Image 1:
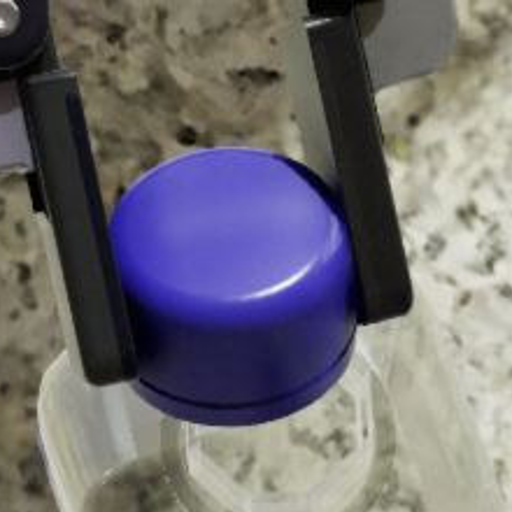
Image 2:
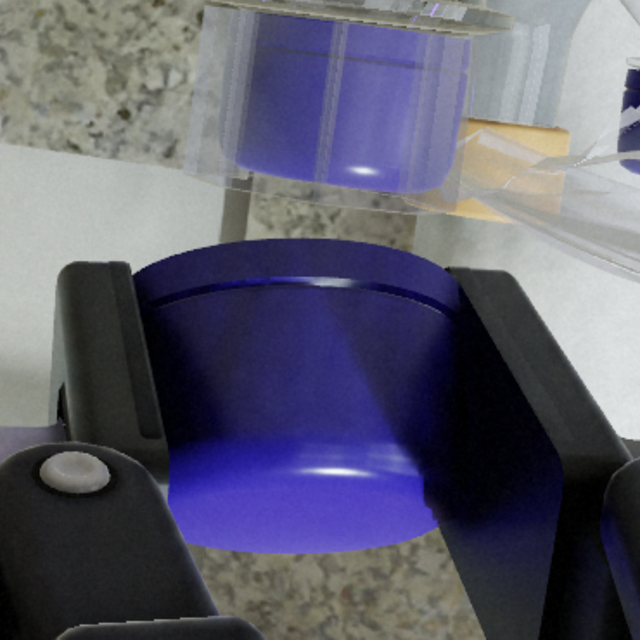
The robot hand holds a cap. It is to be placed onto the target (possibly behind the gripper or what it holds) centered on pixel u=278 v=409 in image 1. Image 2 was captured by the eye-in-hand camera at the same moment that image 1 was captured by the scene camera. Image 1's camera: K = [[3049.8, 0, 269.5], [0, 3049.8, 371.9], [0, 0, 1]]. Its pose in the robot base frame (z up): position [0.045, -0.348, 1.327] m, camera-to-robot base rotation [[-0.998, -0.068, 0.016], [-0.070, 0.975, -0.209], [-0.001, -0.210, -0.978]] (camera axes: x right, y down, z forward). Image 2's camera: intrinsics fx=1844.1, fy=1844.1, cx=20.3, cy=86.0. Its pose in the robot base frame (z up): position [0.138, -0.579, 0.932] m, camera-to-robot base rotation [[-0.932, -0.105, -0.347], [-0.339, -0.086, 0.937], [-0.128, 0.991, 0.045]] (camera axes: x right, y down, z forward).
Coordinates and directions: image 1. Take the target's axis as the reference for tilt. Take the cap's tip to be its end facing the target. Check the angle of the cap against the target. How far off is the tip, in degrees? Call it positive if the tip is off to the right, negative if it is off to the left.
+3°

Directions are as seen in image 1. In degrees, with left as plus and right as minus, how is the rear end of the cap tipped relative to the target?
+3°

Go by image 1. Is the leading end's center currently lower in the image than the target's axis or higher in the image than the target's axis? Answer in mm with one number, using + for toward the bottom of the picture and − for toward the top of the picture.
-7.7

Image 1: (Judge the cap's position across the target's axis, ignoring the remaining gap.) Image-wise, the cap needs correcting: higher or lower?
Lower

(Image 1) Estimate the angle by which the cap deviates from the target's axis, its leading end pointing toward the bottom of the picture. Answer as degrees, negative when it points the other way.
29

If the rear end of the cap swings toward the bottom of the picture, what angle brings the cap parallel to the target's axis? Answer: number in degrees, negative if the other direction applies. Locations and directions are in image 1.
29
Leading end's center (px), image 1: [235, 334]
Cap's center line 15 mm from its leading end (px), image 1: [227, 251]
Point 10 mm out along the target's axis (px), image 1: [278, 393]
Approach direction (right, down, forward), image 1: [0.00, 0.21, 0.98]
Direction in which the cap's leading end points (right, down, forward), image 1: [0.05, 0.66, 0.75]
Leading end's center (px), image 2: [285, 301]
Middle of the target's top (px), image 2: [317, 192]
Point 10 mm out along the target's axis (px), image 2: [303, 296]
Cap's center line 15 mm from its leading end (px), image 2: [292, 465]
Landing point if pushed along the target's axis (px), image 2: [299, 198]
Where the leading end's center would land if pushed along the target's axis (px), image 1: [235, 350]

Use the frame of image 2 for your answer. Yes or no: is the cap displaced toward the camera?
Yes

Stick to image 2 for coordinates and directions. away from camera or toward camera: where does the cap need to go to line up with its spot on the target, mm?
away from camera, 9.3 mm

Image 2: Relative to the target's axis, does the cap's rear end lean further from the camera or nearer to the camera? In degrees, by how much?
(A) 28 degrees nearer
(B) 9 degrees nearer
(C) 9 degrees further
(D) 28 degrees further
A

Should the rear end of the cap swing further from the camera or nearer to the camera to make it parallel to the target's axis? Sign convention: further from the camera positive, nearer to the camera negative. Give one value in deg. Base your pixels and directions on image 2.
28
